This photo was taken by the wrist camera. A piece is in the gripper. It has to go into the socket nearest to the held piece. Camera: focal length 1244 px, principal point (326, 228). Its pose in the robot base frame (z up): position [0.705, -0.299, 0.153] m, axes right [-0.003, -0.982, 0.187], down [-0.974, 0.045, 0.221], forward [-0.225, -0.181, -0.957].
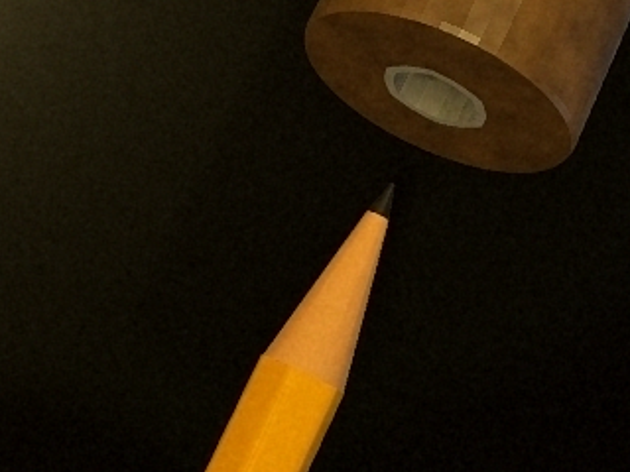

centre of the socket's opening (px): (434, 97)
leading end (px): (392, 183)
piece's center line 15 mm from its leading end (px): (313, 351)
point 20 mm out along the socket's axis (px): (338, 301)
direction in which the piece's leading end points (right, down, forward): [0.43, -0.89, 0.16]
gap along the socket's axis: 10 mm
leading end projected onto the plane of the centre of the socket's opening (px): (442, 79)
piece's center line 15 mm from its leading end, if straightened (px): (314, 348)

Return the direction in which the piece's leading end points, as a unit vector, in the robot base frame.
[0.83, -0.49, -0.27]

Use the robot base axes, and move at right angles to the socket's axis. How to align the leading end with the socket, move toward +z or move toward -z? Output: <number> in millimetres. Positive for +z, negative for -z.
-4

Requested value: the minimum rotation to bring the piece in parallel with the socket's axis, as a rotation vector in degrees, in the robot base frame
[3, 6, -2]

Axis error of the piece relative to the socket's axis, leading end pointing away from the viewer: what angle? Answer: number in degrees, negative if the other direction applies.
-7

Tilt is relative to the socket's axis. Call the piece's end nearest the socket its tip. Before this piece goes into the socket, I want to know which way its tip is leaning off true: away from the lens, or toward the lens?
Toward the lens

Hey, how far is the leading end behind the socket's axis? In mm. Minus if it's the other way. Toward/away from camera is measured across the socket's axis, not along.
-4

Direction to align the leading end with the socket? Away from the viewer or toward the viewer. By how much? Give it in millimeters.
4 mm away
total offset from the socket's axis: 4 mm
